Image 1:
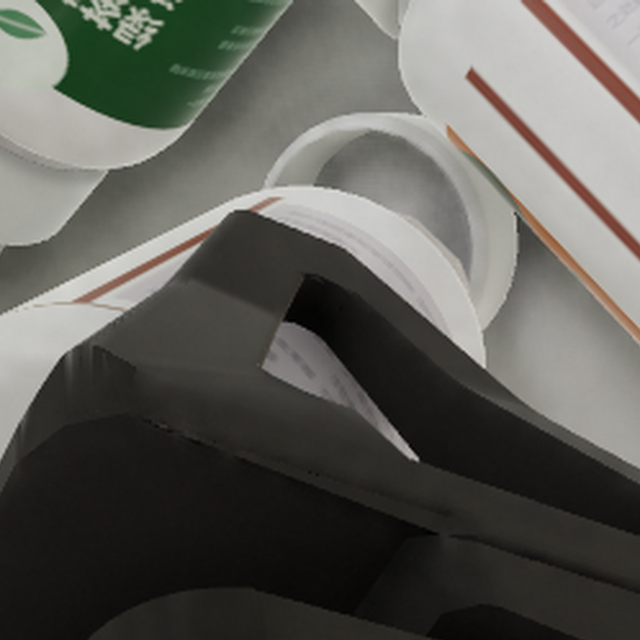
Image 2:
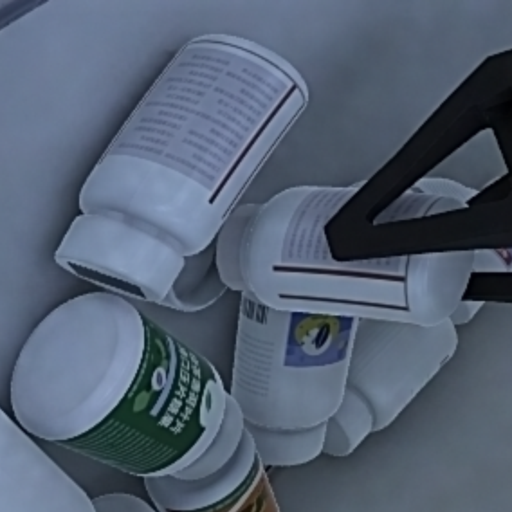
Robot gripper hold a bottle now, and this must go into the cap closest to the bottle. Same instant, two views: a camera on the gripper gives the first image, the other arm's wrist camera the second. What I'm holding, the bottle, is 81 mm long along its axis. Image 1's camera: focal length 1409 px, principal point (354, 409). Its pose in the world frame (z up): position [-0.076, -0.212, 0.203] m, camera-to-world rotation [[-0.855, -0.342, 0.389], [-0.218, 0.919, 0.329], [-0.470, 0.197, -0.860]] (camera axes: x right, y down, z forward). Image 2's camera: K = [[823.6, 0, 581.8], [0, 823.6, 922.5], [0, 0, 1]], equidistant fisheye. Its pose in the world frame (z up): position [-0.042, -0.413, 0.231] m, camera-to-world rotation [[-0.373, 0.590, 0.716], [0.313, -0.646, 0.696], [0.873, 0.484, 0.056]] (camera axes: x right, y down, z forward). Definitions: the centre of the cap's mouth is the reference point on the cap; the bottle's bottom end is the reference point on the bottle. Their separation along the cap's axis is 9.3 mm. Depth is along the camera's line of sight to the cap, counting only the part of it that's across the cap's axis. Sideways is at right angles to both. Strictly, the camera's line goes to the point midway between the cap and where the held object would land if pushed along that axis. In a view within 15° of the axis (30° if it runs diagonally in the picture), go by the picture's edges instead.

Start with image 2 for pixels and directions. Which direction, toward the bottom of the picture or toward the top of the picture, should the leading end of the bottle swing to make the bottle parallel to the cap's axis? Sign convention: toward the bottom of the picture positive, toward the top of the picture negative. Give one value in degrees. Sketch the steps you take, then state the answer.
Leading end at (243, 246)
50 mm back along its center line: (367, 253)
If it were straight, that would be at (355, 276)
The difference has a component of 26.3 px toward the top of the picture
At about 2.84 px/mm, that's 26.3 / 2.84 = 9.3 mm
Its back end leans asin(9.3 / 50) = 11° that way, so its leading end points toward the bottom of the picture
Final answer: -11
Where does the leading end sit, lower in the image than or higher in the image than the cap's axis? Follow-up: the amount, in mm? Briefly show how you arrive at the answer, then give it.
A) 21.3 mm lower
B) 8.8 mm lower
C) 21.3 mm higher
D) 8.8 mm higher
Leading end at (243, 246), cap at (207, 262)
Gap along the axis ≈ 9.3 mm
Pushed straight in, it lands at (225, 242)
Its miss has a component of 23.5 px toward the top of the picture
Scale that way ≈ 2.66 px/mm
Offset = 23.5 / 2.66 = 8.8 mm
Final answer: D
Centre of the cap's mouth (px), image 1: (361, 248)
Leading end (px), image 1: (364, 318)
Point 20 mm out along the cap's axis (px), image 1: (294, 262)
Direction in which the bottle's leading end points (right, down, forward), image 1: [0.34, -0.34, 0.88]
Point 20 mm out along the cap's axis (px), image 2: (248, 272)
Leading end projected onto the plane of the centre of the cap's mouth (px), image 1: (393, 309)
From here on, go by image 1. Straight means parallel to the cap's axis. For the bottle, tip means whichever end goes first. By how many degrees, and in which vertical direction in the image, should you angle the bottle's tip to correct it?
10° down
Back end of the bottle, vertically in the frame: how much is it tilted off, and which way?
10°, down
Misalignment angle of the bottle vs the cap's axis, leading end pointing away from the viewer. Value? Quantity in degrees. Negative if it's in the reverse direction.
6
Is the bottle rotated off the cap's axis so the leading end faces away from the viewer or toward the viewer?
Away
